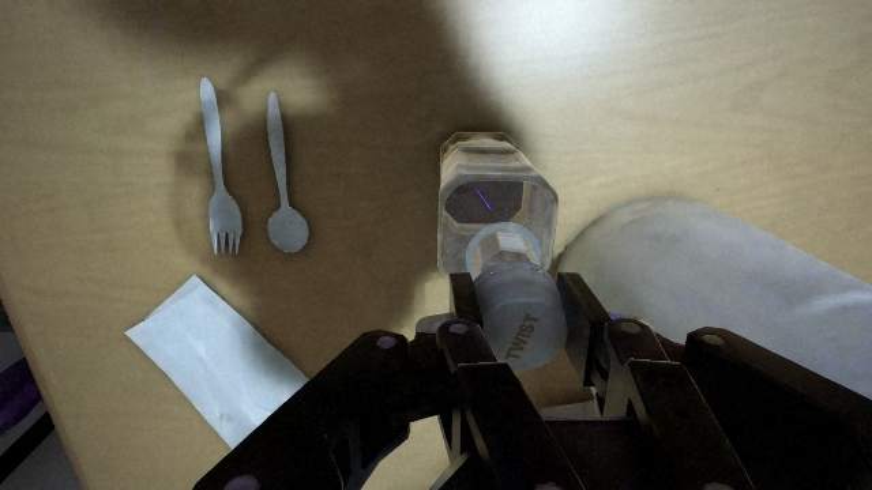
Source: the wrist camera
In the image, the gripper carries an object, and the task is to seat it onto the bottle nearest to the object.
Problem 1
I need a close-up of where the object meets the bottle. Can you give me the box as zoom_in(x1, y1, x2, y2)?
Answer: zoom_in(470, 210, 620, 360)
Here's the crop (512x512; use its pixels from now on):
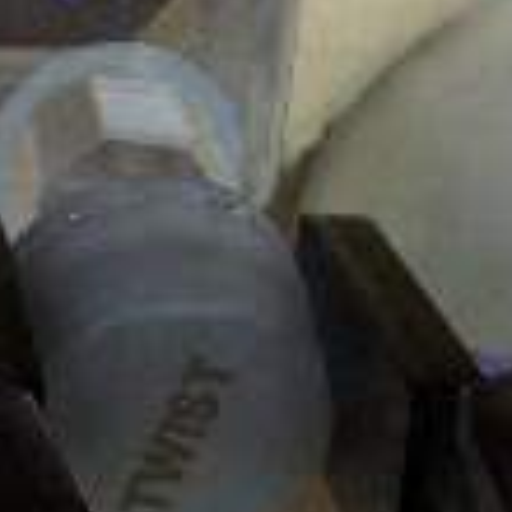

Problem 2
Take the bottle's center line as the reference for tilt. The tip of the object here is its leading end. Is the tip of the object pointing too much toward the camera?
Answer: Yes

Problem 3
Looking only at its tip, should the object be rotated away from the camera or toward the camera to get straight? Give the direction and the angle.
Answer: Away from the camera, 9°

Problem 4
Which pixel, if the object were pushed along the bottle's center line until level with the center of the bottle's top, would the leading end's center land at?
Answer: [124, 232]

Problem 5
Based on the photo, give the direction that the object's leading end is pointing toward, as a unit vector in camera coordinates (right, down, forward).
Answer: [-0.01, -0.48, 0.88]

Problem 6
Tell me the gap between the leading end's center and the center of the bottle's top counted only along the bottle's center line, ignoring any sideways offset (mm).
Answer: 18.2 mm

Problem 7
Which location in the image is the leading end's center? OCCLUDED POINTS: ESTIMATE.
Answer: [143, 304]

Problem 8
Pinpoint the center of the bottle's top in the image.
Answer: [130, 232]
